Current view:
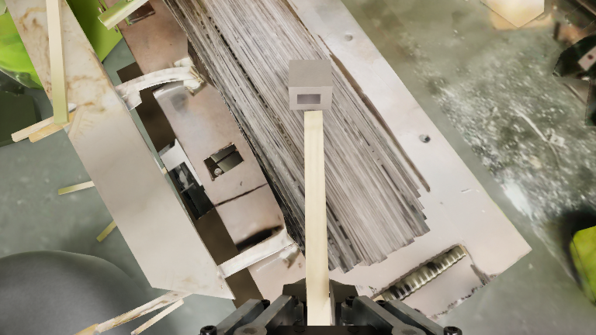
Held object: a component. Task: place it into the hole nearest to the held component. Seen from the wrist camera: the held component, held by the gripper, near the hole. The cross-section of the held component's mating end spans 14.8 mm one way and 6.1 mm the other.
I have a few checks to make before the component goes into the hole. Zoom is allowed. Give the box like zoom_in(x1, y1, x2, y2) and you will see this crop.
zoom_in(260, 70, 370, 180)
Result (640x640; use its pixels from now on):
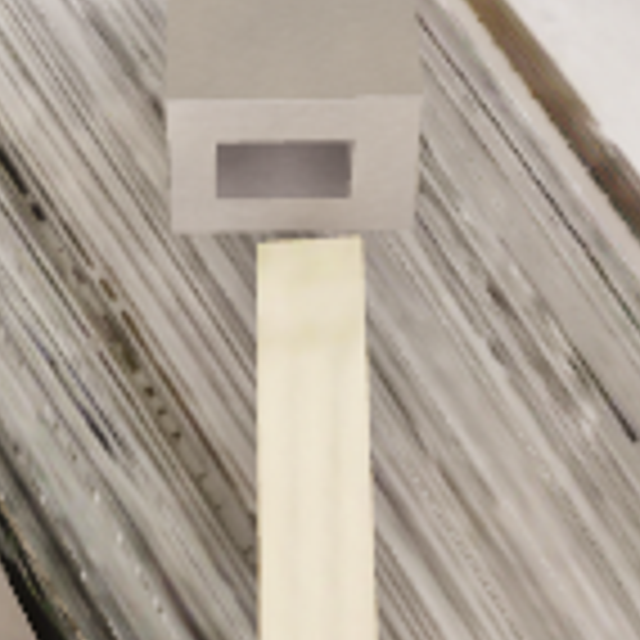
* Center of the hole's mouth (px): (283, 170)
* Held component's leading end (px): (310, 251)
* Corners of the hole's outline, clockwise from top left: (213, 142), (354, 140), (351, 197), (214, 199)
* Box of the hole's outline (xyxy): [213, 140, 354, 199]
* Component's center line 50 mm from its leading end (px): (315, 579)
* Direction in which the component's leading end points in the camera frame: [0.00, -0.90, 0.43]
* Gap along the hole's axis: 2.9 mm
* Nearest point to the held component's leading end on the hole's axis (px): (283, 184)
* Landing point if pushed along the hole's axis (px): (309, 237)
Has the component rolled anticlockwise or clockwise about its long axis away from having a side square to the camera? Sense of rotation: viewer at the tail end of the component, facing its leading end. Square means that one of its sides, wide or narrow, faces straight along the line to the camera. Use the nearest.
Anticlockwise
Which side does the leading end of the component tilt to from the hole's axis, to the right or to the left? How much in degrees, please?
Right, 1 degree
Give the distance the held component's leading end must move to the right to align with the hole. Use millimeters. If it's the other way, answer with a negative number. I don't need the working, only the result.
-3.3
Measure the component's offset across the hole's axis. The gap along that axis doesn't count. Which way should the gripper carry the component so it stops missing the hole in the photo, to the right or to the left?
It should carry it to the left.
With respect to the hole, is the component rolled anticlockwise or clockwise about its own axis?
Anticlockwise
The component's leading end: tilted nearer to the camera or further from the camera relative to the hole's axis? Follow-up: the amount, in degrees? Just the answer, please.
Nearer, 12 degrees
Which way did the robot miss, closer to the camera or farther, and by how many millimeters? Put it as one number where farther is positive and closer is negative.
+12.2 mm
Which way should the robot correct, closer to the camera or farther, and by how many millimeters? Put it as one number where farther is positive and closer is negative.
-12.2 mm
